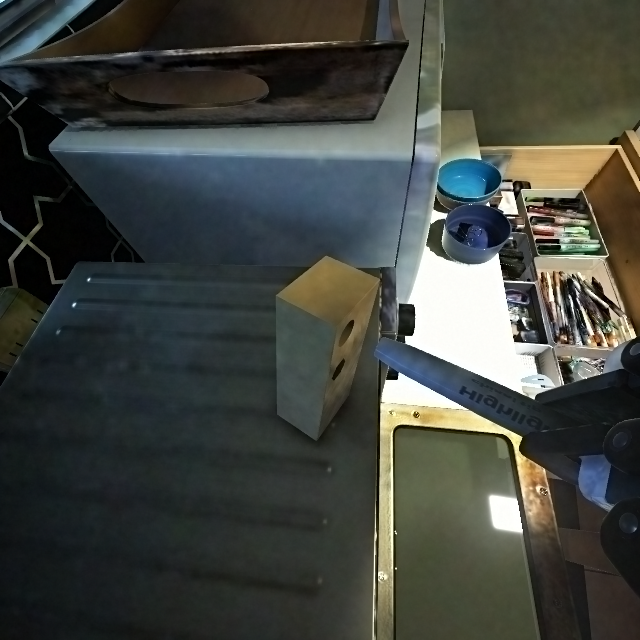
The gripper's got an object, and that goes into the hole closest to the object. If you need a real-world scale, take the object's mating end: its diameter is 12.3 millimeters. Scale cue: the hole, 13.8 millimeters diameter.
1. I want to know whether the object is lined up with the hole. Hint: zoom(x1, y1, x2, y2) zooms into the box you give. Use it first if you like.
zoom(320, 250, 490, 420)
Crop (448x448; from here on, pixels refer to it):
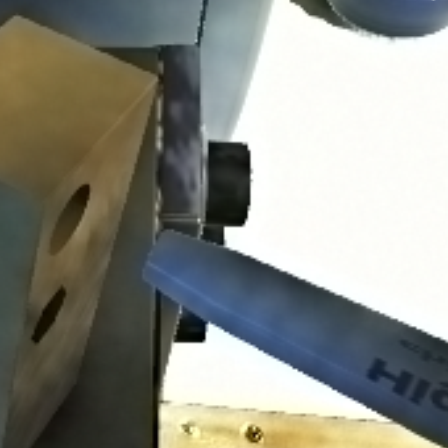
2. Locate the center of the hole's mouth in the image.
[69, 219]
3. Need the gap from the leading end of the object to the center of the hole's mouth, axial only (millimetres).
15.5
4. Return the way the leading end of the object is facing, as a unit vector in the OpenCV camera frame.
[-0.83, -0.41, 0.37]
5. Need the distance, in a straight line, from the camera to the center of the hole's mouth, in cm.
14.5 cm
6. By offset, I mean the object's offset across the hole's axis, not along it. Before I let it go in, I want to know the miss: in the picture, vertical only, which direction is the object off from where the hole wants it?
Up
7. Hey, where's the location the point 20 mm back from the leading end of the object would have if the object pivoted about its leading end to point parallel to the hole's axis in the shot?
[269, 312]
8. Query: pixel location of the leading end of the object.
[154, 253]
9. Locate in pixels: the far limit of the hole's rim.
[78, 224]
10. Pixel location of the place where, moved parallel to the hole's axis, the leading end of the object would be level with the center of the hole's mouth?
[73, 211]
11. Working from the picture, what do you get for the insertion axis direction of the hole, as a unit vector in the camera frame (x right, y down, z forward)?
[-0.83, -0.43, 0.34]
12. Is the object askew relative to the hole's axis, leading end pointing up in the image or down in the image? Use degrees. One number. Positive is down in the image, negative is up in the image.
2
